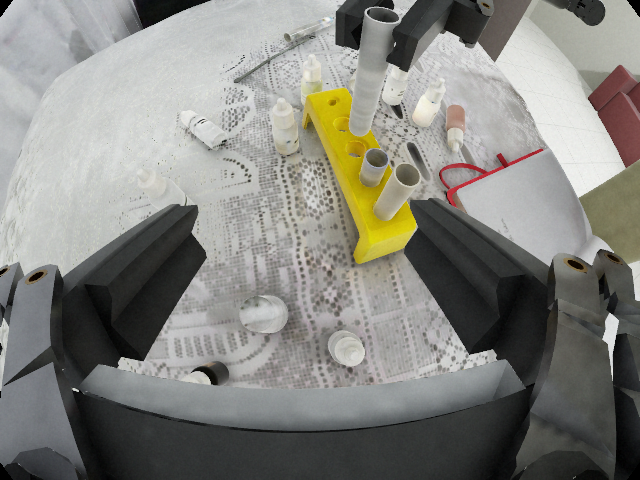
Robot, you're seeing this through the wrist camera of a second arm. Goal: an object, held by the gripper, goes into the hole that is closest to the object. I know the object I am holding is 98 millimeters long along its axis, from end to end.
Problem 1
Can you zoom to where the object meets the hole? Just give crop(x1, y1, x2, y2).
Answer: crop(290, 60, 410, 180)
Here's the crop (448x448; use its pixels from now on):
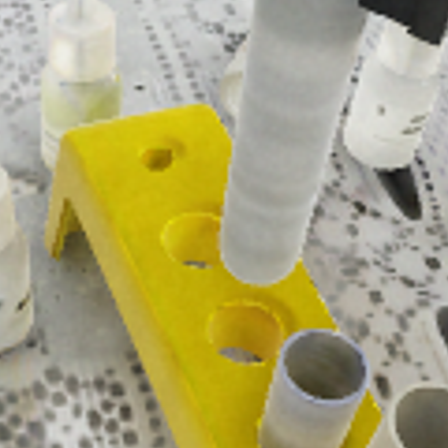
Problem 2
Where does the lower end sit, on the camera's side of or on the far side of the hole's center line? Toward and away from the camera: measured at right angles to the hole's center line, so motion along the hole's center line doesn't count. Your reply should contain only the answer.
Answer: Far side
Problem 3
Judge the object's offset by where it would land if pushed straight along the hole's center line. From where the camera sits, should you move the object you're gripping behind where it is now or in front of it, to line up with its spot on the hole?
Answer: In front
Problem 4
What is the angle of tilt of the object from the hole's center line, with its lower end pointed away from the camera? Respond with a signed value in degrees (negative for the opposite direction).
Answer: 4
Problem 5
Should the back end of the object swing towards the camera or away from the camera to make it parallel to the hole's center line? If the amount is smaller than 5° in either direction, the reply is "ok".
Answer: ok
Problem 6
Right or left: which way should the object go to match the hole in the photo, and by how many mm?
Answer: Right, 1 mm
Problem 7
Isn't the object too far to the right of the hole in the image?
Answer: No
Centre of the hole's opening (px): [246, 332]
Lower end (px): [256, 262]
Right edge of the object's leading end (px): [288, 270]
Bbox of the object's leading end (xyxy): [222, 236, 289, 289]
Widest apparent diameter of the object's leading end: 67 px
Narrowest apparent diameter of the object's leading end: 52 px
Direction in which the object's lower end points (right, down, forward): [0.00, 0.21, 0.98]
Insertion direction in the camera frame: [-0.02, 0.27, 0.96]
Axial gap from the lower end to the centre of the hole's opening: 20 mm
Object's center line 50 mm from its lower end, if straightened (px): [300, 72]
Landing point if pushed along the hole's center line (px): [242, 319]
